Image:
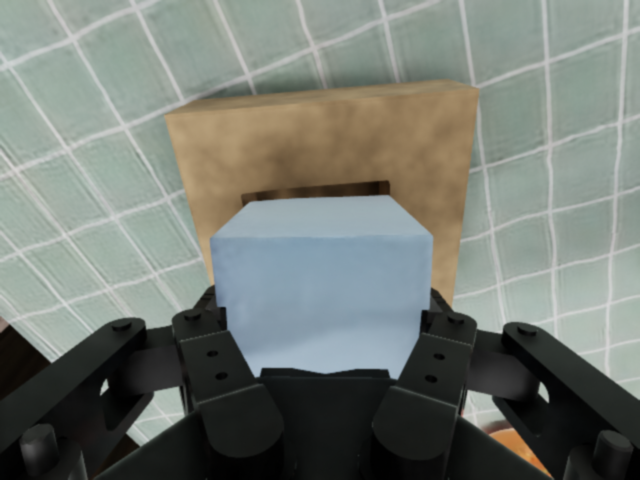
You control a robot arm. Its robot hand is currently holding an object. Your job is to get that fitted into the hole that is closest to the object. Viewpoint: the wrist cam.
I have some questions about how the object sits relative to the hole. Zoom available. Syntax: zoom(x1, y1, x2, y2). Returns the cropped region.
zoom(180, 90, 540, 450)
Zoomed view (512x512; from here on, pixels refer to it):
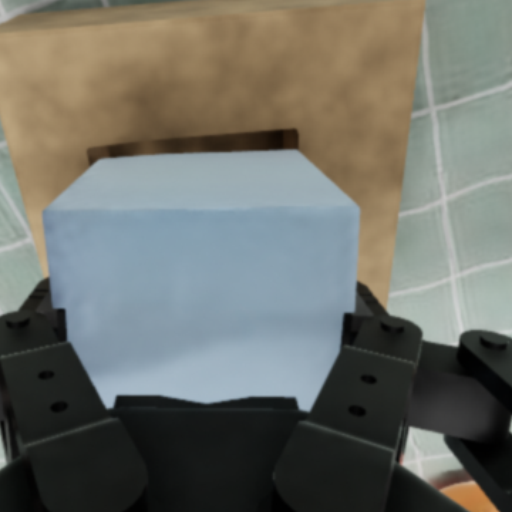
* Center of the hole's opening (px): [200, 231]
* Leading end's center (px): [200, 251]
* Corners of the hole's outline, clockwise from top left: [85, 144], [299, 128], [295, 303], [118, 314]
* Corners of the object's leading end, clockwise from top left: [97, 155], [298, 148], [294, 336], [113, 342]
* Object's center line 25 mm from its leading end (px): [201, 277]
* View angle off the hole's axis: 31.1°
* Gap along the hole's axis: 13 mm
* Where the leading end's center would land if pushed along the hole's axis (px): [200, 232]
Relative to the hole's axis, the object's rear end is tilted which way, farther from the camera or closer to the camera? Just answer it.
Closer
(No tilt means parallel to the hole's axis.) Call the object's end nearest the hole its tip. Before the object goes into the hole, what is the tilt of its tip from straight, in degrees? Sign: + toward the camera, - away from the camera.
-13.6°
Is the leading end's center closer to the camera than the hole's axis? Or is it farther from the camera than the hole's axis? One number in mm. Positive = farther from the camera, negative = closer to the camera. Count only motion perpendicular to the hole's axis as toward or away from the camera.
0
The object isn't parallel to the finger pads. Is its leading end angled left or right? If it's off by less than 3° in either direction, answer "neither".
neither
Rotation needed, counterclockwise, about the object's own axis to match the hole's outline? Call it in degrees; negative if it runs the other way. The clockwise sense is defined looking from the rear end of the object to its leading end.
2.8
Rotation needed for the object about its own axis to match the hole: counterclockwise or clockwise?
Counterclockwise
